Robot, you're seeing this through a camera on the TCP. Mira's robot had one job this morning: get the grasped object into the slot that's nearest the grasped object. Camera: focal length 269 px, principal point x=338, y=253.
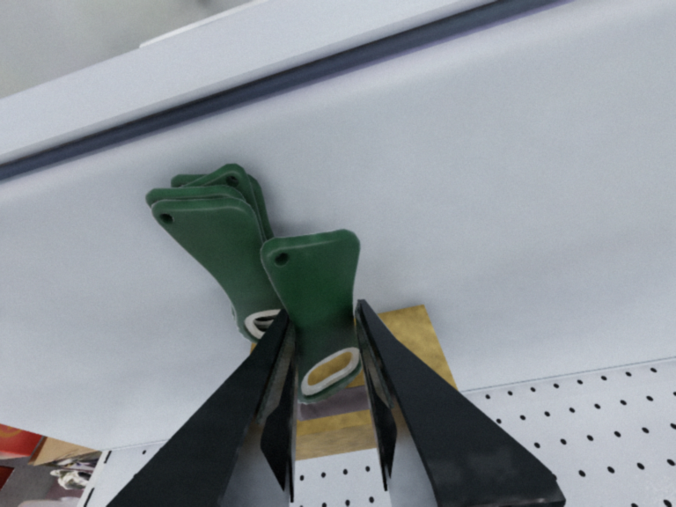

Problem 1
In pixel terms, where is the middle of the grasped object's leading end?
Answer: x=333, y=391

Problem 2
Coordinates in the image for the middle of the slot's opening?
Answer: x=342, y=401

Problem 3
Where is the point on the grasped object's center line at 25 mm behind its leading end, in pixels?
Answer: x=329, y=368

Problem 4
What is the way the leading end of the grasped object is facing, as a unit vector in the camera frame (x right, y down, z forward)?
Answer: [0.07, 0.79, 0.61]

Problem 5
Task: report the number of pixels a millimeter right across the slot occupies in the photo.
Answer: 1.7

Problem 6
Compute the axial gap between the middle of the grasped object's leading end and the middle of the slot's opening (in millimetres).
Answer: 8.1

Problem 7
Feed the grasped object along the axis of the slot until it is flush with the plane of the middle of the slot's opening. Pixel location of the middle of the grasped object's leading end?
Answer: x=336, y=396

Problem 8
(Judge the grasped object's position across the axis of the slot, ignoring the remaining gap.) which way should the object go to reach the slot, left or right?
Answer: right

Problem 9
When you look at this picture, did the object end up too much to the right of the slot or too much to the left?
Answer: left

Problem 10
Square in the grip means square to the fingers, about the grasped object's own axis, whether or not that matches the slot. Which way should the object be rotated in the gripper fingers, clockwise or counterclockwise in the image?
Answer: Clockwise

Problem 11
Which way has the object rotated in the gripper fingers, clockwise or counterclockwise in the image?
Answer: Counterclockwise

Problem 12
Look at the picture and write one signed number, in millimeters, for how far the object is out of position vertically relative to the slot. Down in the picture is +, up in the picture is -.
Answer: -2.8 mm

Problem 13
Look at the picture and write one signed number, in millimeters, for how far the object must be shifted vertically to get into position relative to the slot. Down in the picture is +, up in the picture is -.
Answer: +2.8 mm

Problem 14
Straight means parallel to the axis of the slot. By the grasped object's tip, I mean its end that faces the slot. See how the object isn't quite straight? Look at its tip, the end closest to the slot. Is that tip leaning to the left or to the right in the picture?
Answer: Left

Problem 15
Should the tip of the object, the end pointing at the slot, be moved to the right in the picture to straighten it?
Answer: Yes

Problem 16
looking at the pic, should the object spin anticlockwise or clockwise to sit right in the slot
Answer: clockwise

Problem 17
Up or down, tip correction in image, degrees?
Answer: Up 5°

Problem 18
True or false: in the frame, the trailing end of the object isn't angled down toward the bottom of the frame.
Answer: True
